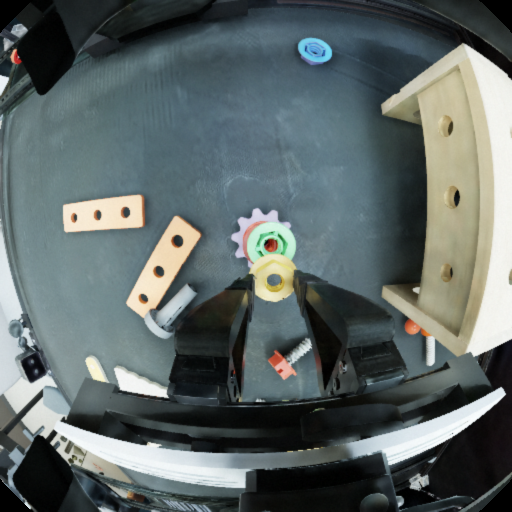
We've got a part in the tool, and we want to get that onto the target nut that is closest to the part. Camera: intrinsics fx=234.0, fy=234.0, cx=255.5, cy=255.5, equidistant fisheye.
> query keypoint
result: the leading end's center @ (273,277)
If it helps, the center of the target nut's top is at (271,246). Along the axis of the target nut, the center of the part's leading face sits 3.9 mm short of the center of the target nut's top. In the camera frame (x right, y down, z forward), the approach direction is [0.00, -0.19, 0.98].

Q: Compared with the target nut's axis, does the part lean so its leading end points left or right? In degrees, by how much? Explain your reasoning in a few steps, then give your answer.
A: Leading end at (273,277)
10 mm back along its center line: (274,281)
If it were straight, that would be at (274,281)
The difference has a component of 0.2 px left
At about 1.51 px/mm, that's 0.2 / 1.51 = 0.1 mm
Its back end leans asin(0.1 / 10) = 1° that way, so its leading end points right
So: Right, 1°
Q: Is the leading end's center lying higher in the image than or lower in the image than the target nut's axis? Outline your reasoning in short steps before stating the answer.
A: Leading end at (273,277), target nut at (271,246)
Gap along the axis ≈ 3.9 mm
Pushed straight on, it lands at (273,276)
Its miss has a component of 29.3 px down in the image
Scale that way ≈ 1.39 px/mm
Offset = 29.3 / 1.39 = 21.1 mm
So: Lower
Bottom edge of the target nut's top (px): (271,270)
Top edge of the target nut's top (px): (271,221)
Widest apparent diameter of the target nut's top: 50 px
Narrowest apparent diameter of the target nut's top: 48 px
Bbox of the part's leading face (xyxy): [248, 253, 297, 300]
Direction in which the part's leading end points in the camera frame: [0.01, -0.19, 0.98]
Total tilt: 1°
